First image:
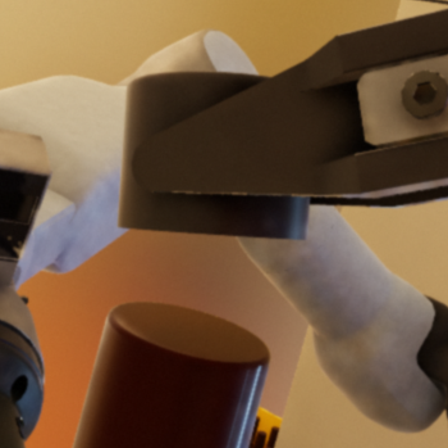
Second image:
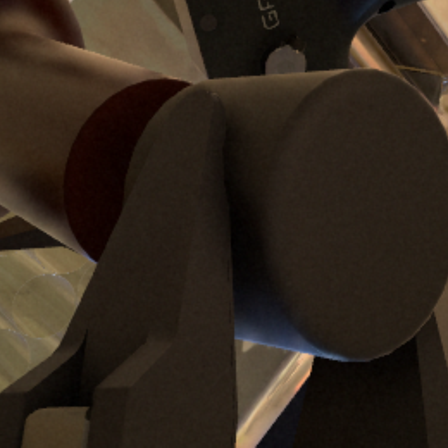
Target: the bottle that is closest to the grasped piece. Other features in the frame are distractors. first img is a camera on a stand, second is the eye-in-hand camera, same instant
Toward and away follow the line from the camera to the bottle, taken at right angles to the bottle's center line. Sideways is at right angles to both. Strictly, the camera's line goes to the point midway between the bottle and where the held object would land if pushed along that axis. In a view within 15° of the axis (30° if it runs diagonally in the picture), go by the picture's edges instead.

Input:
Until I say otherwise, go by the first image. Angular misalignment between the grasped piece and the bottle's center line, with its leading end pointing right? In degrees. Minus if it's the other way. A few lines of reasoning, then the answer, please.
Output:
Leading end at [211, 233]
20 mm back along its center line: [219, 110]
If it were straight, that would be at [242, 113]
The difference has a component of 23.4 px left
At about 6.19 px/mm, that's 23.4 / 6.19 = 3.8 mm
Its rear end leans asin(3.8 / 20) = 11° that way, so its leading end points right
So: 11
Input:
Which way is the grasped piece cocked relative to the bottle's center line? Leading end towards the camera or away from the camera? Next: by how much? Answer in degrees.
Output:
towards, 9°
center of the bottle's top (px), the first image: [190, 329]
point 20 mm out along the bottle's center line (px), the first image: [220, 214]
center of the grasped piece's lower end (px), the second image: [226, 205]
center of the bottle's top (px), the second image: [163, 182]
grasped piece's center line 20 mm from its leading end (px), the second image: [349, 213]
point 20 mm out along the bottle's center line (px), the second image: [239, 216]
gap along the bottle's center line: 16.6 mm
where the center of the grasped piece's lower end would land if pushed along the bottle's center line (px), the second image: [164, 178]
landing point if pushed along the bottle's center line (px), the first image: [187, 328]
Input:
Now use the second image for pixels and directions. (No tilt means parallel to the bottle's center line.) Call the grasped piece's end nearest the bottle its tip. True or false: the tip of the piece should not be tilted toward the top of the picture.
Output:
False
